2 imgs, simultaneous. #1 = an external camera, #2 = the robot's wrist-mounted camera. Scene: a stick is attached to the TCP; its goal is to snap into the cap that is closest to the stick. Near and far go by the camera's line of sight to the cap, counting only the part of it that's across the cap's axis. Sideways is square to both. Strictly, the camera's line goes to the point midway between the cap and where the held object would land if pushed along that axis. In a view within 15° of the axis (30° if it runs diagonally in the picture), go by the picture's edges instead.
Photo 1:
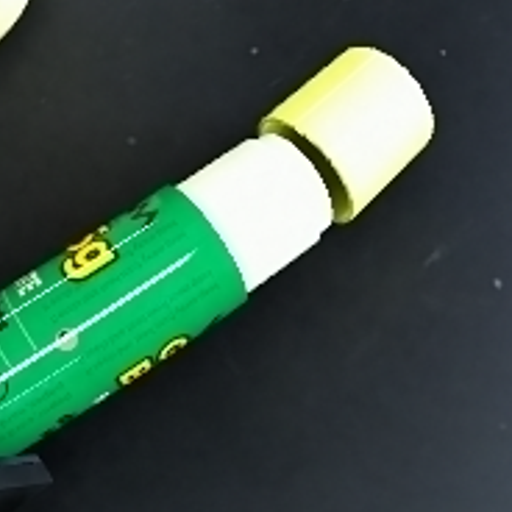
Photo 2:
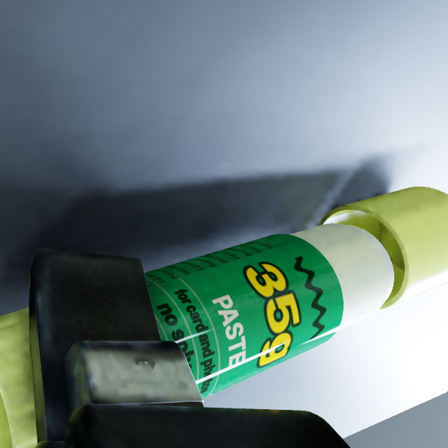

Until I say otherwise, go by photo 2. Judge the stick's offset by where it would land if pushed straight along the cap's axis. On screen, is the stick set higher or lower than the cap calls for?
lower

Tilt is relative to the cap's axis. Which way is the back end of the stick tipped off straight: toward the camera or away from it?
The back end is tipped toward the camera.
